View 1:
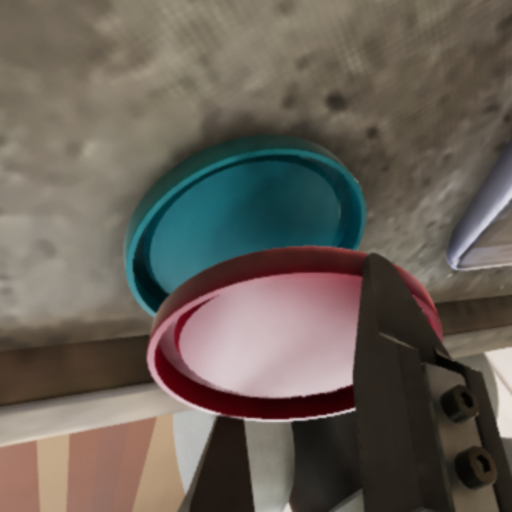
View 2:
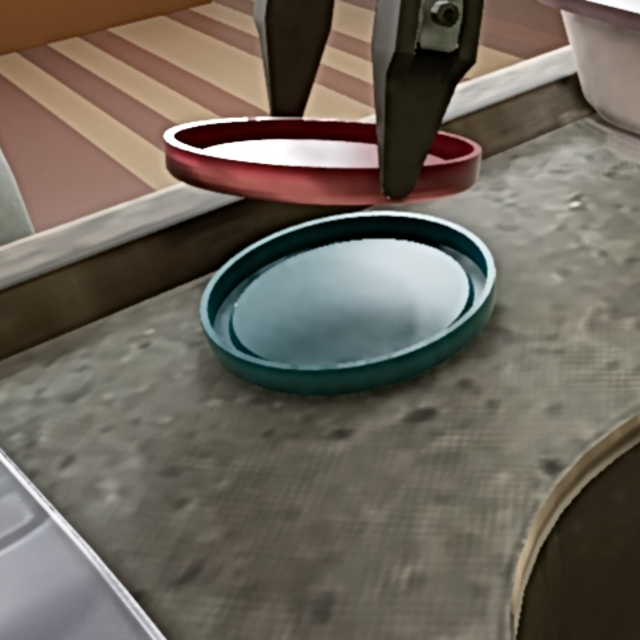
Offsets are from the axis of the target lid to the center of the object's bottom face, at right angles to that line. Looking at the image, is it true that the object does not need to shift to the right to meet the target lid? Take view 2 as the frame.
No
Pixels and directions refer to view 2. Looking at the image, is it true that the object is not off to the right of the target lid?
Yes
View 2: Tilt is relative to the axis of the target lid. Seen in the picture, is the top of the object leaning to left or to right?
right
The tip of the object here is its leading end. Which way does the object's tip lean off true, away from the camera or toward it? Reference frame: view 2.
Toward
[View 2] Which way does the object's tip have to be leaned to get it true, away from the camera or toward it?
Away
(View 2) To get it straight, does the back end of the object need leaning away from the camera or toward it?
Toward the camera
